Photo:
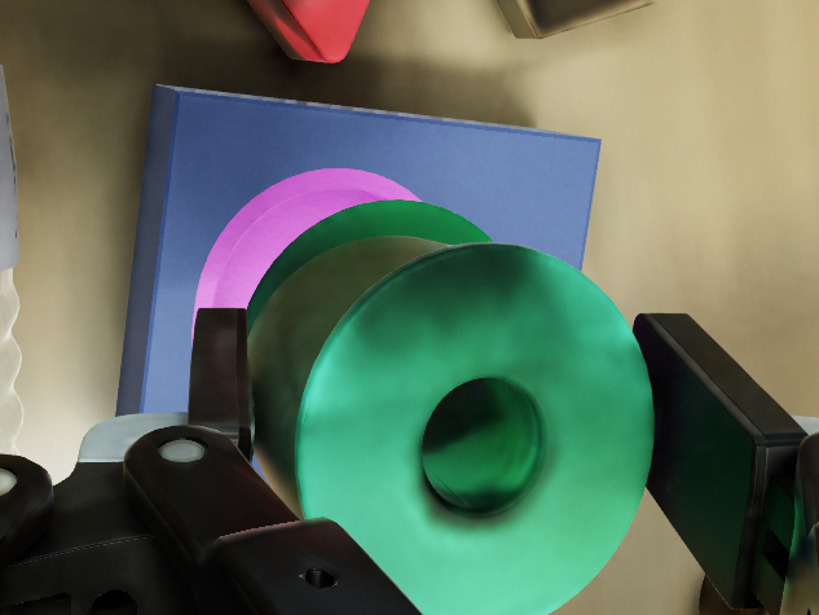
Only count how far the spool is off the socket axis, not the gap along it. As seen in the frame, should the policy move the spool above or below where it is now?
Below

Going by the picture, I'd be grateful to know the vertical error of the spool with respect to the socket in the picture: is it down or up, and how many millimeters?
Up, 6 mm

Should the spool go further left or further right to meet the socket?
right

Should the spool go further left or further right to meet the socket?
right

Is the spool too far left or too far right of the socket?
left
